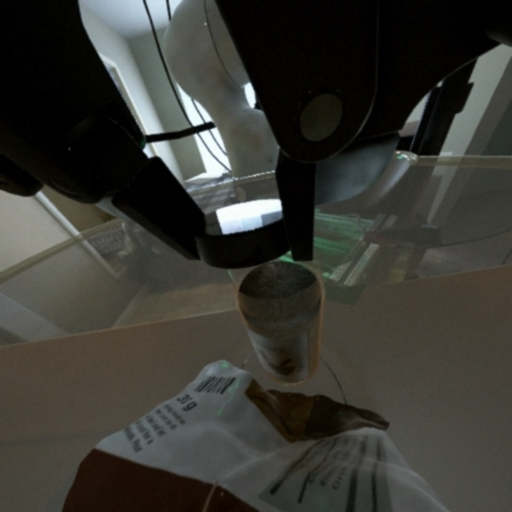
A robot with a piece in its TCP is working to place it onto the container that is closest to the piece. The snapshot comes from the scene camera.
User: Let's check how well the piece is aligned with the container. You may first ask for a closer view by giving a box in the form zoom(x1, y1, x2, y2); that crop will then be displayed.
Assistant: zoom(170, 170, 350, 350)
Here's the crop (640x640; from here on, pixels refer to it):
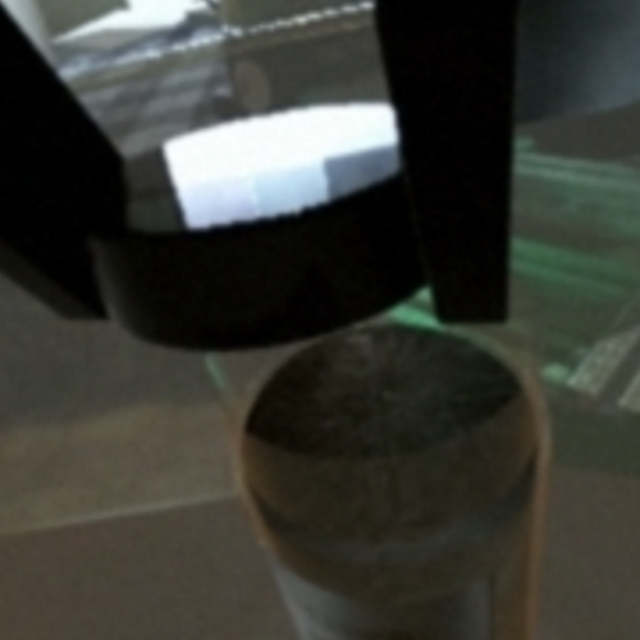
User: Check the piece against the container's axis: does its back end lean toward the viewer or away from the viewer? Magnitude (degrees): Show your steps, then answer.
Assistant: If it were straight, the piece would be seen about 61° from end-on
It's seen about 66° from end-on
Its back end leans 66 - 61 = 5° away from the viewer, so its lower end points toward the viewer
Final answer: 5° away
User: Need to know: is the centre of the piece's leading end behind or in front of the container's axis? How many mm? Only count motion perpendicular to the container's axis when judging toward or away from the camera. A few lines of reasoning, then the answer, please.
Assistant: Lower end at (280,250), container at (379,407)
Gap along the axis ≈ 21.7 mm
Pushed straight on, it lands at (312,372)
Its miss has a component of 47.4 px away from the viewer
Scale that way ≈ 4.9 px/mm
Offset = 47.4 / 4.9 = 9.7 mm
Final answer: 9.7 mm behind
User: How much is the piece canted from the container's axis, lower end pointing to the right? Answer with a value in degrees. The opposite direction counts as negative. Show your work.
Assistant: Lower end at (280,250)
10 mm back along its center line: (263,175)
If it were straight, that would be at (261,178)
The difference has a component of 1.9 px to the right
At about 8.38 px/mm, that's 1.9 / 8.38 = 0.2 mm
Its back end leans asin(0.2 / 10) = 1° that way, so its lower end points to the left
Final answer: -1
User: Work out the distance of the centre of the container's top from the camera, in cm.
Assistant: 7.8 cm
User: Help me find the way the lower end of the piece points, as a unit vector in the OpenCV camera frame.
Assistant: [0.18, 0.85, 0.50]
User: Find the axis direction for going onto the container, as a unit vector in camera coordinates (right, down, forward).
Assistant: [0.20, 0.80, 0.57]
